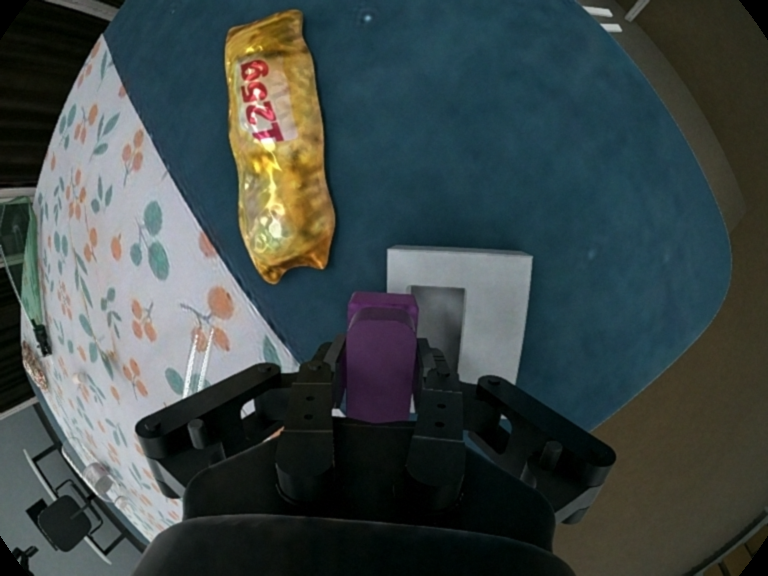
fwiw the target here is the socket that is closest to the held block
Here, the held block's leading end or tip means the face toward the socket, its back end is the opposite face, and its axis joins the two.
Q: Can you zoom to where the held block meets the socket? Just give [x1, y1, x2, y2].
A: [280, 230, 500, 450]
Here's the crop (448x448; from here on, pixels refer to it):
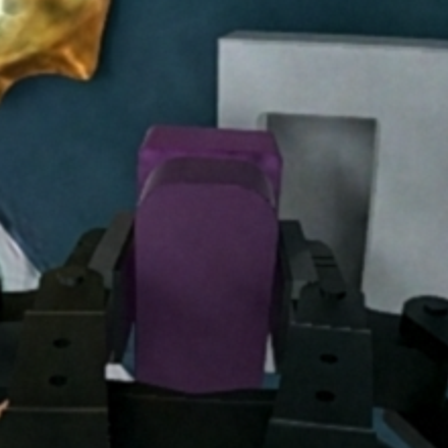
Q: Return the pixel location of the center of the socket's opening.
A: (312, 231)
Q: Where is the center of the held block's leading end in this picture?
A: (206, 245)
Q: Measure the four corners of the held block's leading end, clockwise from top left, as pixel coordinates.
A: (148, 124), (276, 130), (257, 349), (145, 343)
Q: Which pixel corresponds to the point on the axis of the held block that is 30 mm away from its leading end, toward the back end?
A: (203, 302)
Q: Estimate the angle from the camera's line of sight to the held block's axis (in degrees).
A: 25°
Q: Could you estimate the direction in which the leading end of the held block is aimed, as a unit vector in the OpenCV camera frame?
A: [0.02, -0.23, 0.97]
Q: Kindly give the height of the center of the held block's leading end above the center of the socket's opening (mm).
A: 11.8 mm
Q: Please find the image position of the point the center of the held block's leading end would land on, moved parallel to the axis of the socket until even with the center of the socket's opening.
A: (215, 228)
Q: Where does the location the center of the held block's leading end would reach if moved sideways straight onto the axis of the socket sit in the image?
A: (309, 248)
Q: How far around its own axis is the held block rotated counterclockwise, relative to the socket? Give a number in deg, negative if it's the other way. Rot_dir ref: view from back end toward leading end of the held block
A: -2
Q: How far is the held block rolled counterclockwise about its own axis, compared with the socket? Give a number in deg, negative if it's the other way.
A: -2
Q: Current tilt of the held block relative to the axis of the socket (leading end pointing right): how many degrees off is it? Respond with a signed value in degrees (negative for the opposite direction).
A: -11
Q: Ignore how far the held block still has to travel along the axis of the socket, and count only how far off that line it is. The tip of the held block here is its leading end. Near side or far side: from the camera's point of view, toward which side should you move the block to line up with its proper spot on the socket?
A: Near side
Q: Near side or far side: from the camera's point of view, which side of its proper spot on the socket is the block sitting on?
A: Far side
